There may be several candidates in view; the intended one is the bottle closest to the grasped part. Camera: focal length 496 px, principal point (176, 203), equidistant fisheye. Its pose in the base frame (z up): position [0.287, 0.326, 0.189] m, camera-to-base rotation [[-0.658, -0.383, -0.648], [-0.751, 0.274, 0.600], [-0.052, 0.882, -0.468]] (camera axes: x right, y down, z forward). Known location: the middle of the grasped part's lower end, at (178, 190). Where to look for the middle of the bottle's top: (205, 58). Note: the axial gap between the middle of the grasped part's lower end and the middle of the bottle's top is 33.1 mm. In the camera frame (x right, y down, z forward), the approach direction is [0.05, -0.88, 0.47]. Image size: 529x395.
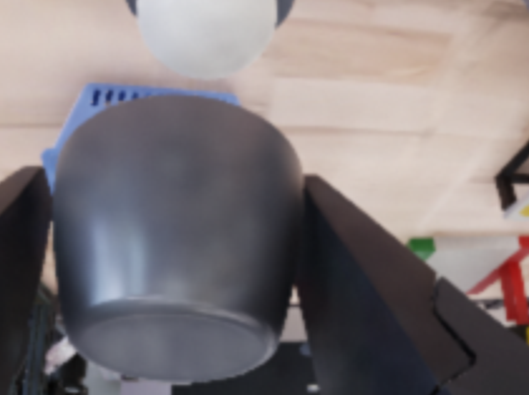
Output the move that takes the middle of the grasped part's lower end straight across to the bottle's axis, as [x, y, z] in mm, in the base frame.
[-2.3, -3.5, 0.0]

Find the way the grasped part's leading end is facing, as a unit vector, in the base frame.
[-0.13, 0.14, -0.98]

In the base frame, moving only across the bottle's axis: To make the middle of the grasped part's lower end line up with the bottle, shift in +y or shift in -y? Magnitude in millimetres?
-y, 4 mm

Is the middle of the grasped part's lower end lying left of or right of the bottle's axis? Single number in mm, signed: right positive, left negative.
-4

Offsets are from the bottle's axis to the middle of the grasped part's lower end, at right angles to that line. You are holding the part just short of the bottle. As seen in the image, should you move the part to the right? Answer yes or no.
Yes

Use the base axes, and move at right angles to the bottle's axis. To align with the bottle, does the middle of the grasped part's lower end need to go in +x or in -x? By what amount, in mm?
-x, 2 mm

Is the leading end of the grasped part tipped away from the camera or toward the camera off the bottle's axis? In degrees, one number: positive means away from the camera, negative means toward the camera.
+11

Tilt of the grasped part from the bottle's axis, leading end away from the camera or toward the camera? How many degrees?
away, 11°

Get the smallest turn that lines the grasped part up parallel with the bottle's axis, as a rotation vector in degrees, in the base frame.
[-8, -8, 0]

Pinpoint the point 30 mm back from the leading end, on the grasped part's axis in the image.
(172, 345)

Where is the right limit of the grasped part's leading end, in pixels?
(300, 194)

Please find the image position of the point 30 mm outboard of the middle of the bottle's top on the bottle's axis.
(202, 175)

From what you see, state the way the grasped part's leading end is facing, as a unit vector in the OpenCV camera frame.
[0.03, -0.78, 0.63]

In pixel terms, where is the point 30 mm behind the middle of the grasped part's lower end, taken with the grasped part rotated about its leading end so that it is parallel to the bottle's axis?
(169, 355)

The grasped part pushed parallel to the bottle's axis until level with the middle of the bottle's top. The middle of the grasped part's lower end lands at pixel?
(186, 59)
